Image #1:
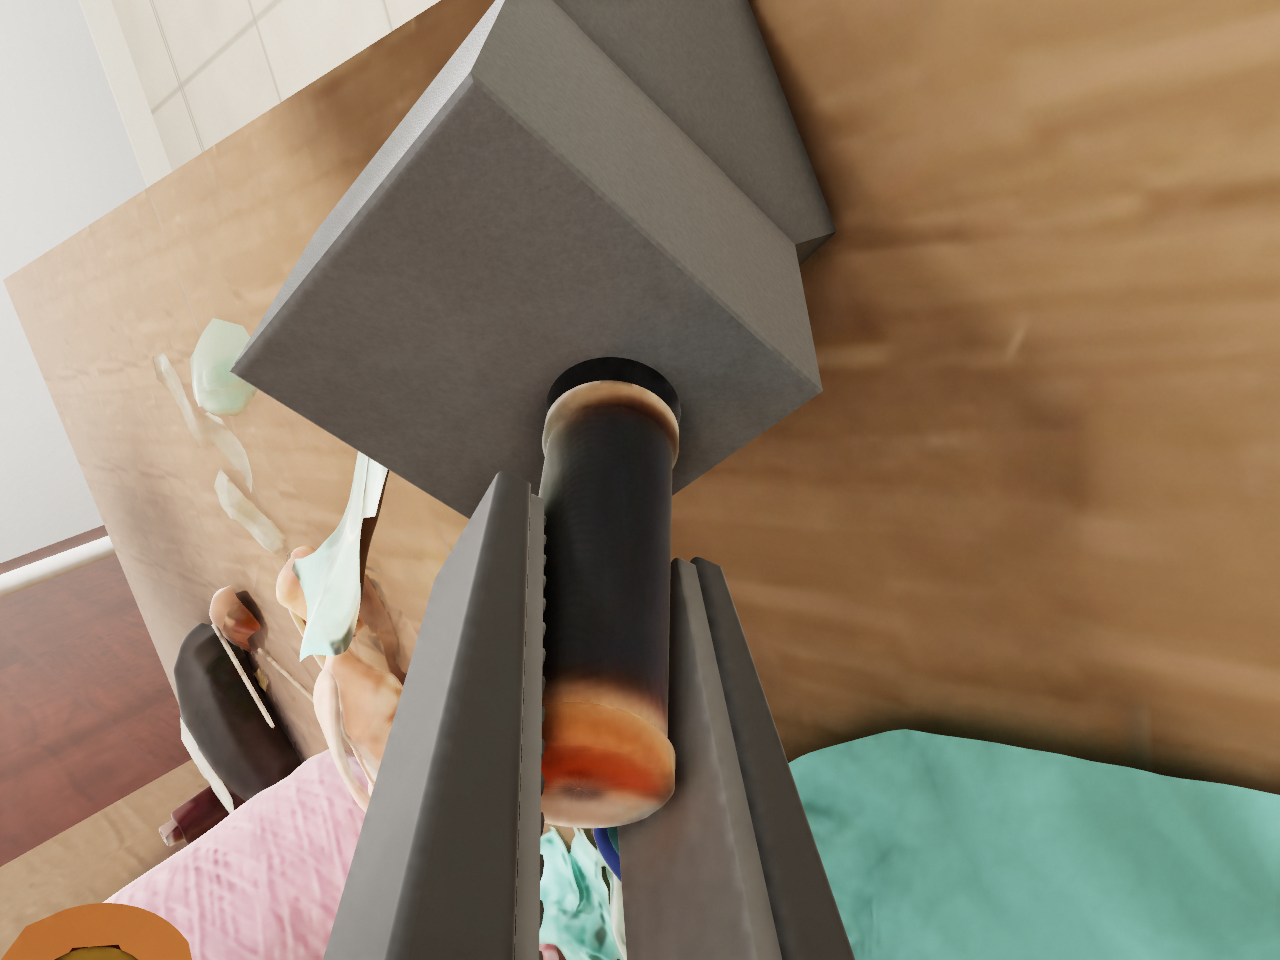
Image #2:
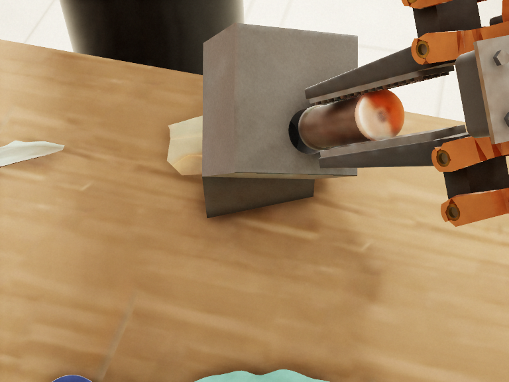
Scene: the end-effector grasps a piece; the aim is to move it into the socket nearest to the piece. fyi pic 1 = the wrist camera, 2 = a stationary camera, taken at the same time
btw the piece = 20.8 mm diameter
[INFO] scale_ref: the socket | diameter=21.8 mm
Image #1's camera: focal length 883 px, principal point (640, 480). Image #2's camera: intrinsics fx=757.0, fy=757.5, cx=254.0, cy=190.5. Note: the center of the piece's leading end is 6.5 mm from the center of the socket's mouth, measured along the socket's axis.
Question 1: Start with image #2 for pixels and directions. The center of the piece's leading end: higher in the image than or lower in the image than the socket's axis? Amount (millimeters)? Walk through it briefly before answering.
Leading end at (317, 128), socket at (309, 131)
Gap along the axis ≈ 6.5 mm
Pushed straight in, it lands at (311, 129)
Its miss has a component of 1.3 px up in the image
Scale that way ≈ 2.11 px/mm
Offset = 1.3 / 2.11 = 0.6 mm
Answer: 0.6 mm higher
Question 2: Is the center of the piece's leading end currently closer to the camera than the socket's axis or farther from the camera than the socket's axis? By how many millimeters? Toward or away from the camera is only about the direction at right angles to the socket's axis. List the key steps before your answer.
Image #2: leading end at (317, 128), socket at (309, 131)
Image #1: leading end at (611, 431), socket at (613, 412)
Let g be the gap along the axis, d the offset away from image #2's camera, and s the offset downward in image #2
s ≈ -0.6 mm
In image #2 it looks 4.2 mm out along the axis: 0.45 g + 0.89 d = 4.2
In image #1 it looks 2.9 mm out along the axis: 0.63 g - 0.7 d + 0.33 s = 2.9
Solving: g = 6.5 mm, d = 1.4 mm
Answer: 1.4 mm farther
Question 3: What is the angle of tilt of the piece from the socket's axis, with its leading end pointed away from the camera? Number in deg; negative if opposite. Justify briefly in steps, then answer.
If it were straight, the piece would be seen about 27° from end-on
It's seen about 26° from end-on
Its back end leans 27 - 26 = 1° closer to the camera, so its leading end points farther from the camera
Answer: 1
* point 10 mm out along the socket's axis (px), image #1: (609, 453)
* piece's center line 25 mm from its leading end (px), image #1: (600, 553)
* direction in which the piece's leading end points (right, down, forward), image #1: [0.04, -0.70, 0.71]
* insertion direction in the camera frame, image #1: [0.03, -0.69, 0.72]
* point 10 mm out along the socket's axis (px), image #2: (319, 129)
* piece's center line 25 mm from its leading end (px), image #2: (343, 122)
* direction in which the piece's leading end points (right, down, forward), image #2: [-0.36, 0.01, 0.93]
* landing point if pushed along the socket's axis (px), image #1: (614, 404)
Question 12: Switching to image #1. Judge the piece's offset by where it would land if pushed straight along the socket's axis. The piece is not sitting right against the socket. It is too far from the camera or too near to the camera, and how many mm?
Too near to the camera, by 1.5 mm.
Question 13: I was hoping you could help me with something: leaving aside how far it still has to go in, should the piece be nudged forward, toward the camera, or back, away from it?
back
